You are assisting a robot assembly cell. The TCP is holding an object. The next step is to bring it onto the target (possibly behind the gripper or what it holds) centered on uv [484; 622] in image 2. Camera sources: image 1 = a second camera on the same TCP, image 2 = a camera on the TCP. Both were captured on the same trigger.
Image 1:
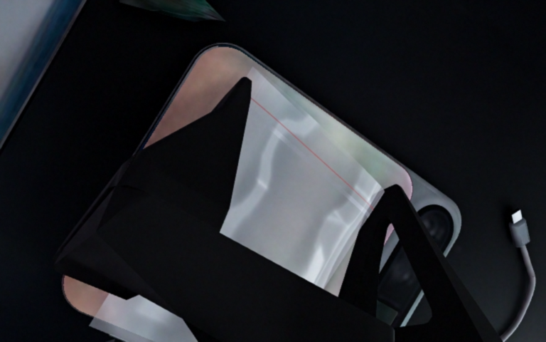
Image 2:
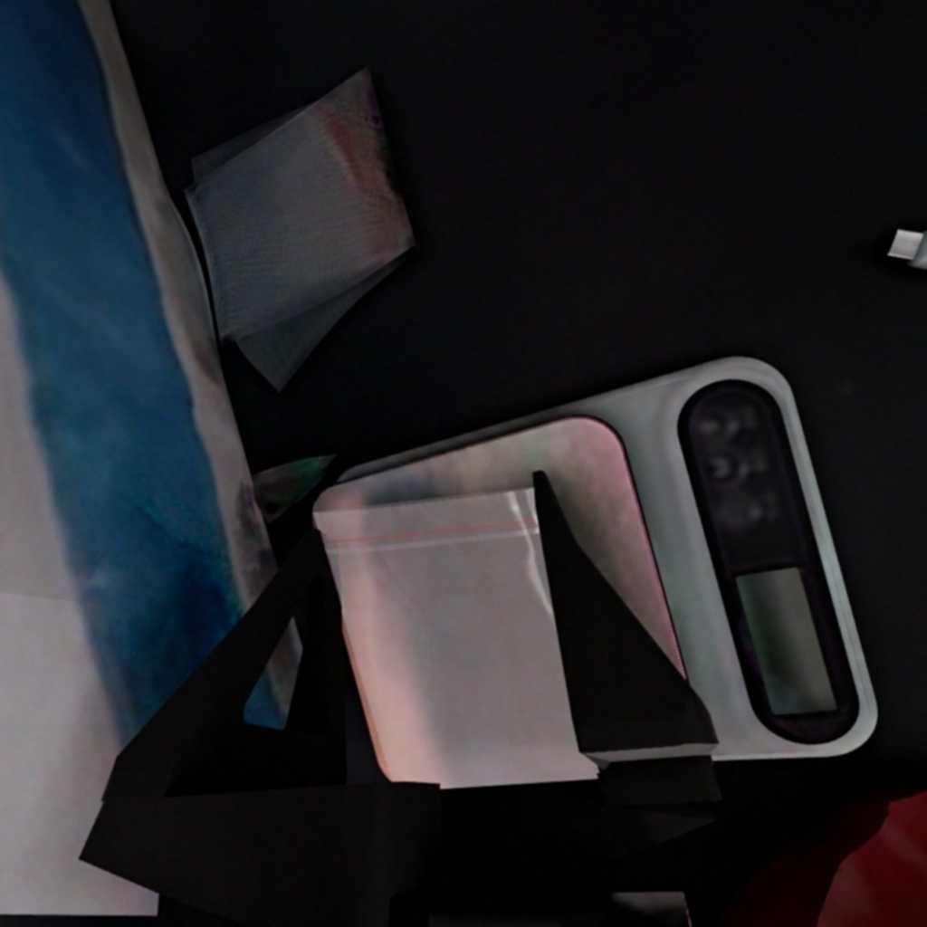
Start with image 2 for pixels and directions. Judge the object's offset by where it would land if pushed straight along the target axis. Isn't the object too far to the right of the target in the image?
No

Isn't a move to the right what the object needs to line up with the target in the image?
Yes

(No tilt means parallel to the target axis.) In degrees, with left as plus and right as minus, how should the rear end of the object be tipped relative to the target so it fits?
+4°

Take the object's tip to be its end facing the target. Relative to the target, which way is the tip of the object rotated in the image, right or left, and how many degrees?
Left, 4 degrees

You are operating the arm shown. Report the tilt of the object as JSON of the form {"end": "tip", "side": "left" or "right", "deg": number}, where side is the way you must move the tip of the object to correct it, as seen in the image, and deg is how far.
{"end": "tip", "side": "right", "deg": 4}

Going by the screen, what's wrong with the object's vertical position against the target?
It's low

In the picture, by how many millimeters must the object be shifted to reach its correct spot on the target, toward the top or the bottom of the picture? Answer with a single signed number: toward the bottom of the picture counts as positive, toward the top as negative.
-4.1 mm

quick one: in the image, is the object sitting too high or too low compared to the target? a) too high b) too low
b
